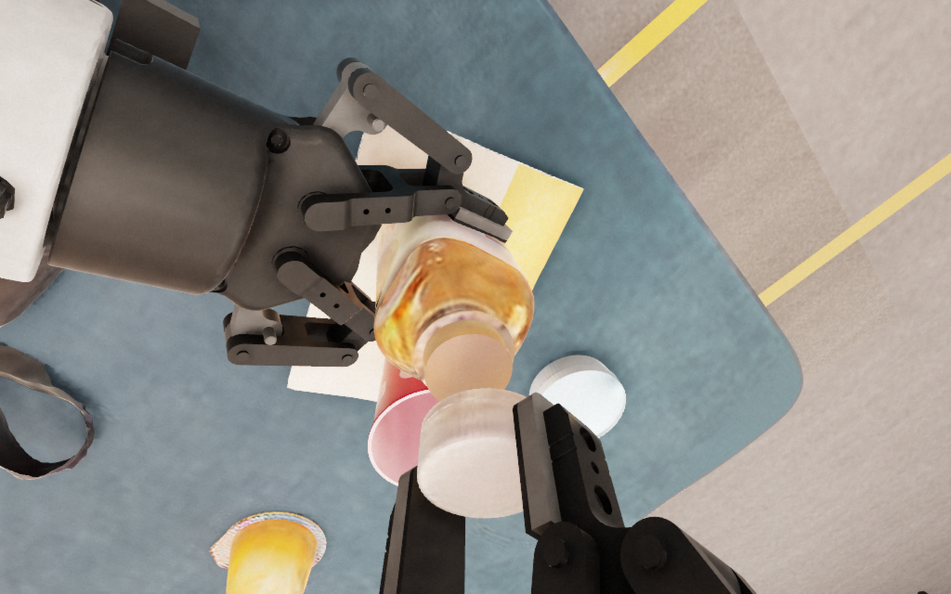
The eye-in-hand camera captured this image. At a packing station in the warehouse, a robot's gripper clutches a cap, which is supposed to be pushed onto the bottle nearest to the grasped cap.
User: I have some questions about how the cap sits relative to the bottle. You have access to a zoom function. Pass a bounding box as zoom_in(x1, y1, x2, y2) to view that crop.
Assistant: zoom_in(350, 280, 620, 550)
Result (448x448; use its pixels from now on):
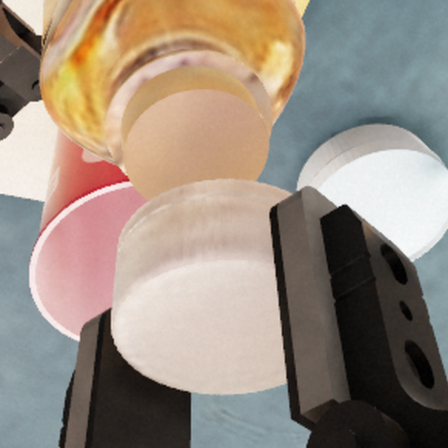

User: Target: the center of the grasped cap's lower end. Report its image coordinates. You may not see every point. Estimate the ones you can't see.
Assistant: (223, 252)

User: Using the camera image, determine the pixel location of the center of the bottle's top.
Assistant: (198, 153)

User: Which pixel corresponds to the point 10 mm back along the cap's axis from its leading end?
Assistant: (225, 299)

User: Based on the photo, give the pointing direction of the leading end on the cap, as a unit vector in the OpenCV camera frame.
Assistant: [-0.02, -0.59, 0.81]

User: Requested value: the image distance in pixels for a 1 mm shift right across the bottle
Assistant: 4.6

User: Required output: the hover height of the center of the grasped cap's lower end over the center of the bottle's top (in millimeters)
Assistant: 30.5

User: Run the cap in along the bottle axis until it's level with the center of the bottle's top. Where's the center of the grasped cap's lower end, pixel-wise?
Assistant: (198, 153)

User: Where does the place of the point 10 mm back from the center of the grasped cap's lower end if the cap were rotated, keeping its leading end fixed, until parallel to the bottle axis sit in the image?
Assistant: (234, 292)

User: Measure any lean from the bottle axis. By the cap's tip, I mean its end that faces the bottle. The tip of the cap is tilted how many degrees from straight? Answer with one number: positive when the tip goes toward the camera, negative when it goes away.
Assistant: +7°

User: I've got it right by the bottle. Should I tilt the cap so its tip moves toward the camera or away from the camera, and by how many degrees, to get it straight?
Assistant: Tip away from the camera, 7°

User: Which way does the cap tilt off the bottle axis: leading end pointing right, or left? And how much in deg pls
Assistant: 10° right

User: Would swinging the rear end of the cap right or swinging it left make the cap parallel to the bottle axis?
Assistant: right
